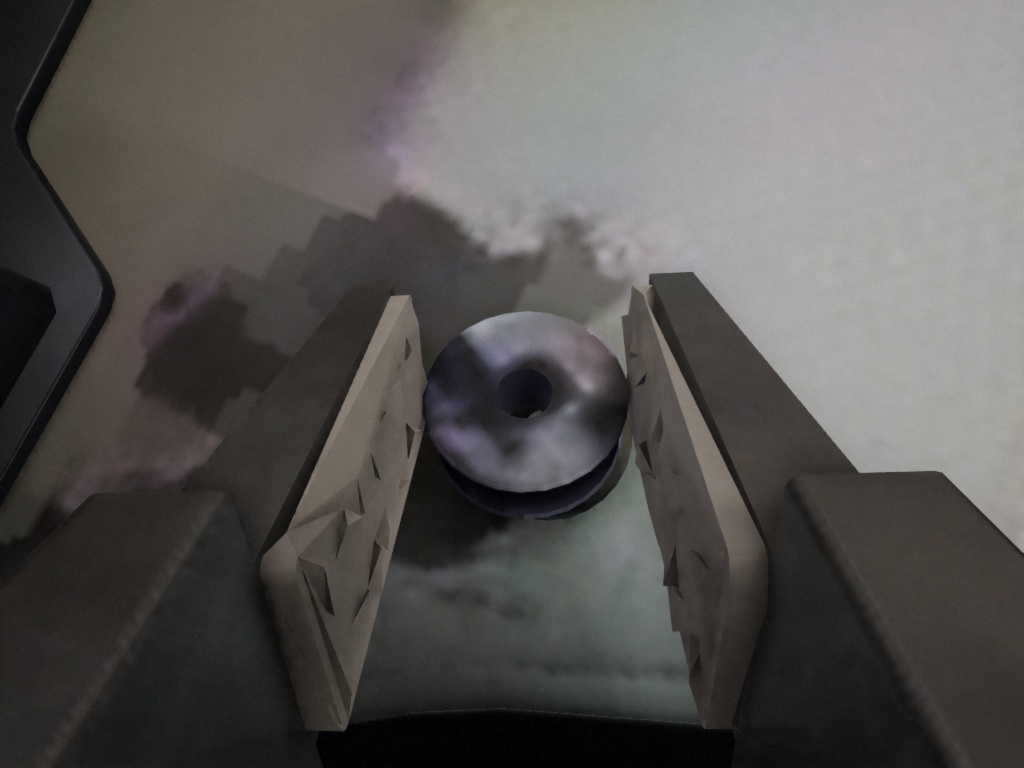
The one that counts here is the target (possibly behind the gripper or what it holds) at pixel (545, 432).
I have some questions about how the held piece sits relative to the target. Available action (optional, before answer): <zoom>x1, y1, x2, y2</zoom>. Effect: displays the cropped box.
<zoom>300, 250, 710, 660</zoom>
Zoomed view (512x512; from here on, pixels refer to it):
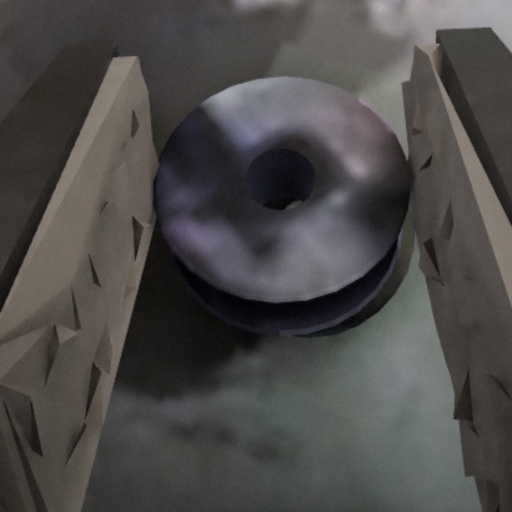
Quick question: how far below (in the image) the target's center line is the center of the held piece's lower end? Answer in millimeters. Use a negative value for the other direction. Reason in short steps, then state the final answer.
Lower end at (284, 224), target at (307, 227)
Gap along the axis ≈ 6.1 mm
Pushed straight on, it lands at (286, 232)
Its miss has a component of 5.0 px toward the bottom of the picture
Scale that way ≈ 9.76 px/mm
Offset = 5.0 / 9.76 = 0.5 mm
Answer: +0.5
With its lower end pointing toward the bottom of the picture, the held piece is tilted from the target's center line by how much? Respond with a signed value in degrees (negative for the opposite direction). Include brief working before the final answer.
Lower end at (284, 224)
10 mm back along its center line: (279, 172)
If it were straight, that would be at (281, 208)
The difference has a component of 37.1 px toward the top of the picture
At about 11.82 px/mm, that's 37.1 / 11.82 = 3.1 mm
Its rear end leans asin(3.1 / 10) = 18° that way, so its lower end points toward the bottom of the picture
Answer: +18
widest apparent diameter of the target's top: 217 px
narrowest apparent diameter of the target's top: 211 px
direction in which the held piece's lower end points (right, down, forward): [0.06, 0.50, 0.86]
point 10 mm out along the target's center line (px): (306, 213)
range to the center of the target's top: 8.4 cm
